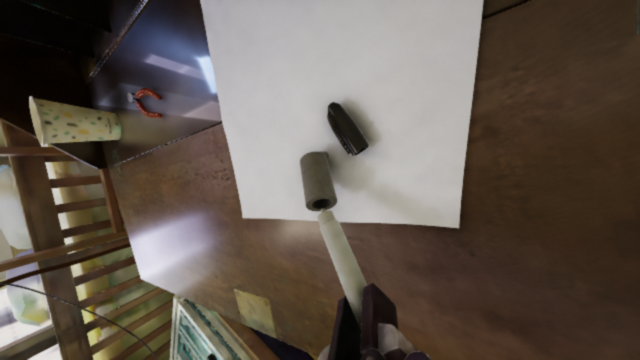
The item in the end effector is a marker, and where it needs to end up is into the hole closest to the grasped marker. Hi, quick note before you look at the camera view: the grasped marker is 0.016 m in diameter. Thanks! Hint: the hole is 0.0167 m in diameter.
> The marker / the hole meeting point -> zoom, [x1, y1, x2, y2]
[270, 190, 370, 290]
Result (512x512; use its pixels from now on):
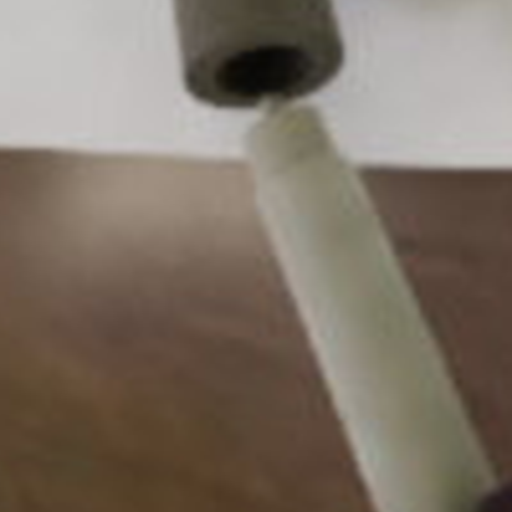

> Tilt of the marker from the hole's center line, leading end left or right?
left

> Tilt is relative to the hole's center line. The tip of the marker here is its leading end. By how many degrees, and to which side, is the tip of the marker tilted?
11° to the left

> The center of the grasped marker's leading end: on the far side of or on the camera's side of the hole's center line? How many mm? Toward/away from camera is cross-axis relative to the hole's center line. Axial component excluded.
2.3 mm to the far side

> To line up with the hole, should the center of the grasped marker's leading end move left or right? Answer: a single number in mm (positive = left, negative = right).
-0.2

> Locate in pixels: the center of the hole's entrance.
(264, 71)

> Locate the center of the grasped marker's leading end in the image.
(267, 95)

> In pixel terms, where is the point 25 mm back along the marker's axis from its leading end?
(325, 232)

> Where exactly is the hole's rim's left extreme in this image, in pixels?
(215, 81)

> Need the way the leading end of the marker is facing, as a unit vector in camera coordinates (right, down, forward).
[-0.34, -0.75, 0.57]

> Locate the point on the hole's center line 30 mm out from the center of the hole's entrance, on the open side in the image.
(299, 248)

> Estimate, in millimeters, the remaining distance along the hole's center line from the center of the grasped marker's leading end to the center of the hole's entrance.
3.2 mm

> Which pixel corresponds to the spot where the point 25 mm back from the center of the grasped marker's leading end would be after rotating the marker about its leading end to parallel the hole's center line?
(296, 241)

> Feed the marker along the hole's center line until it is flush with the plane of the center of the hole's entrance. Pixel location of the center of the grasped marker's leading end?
(264, 78)
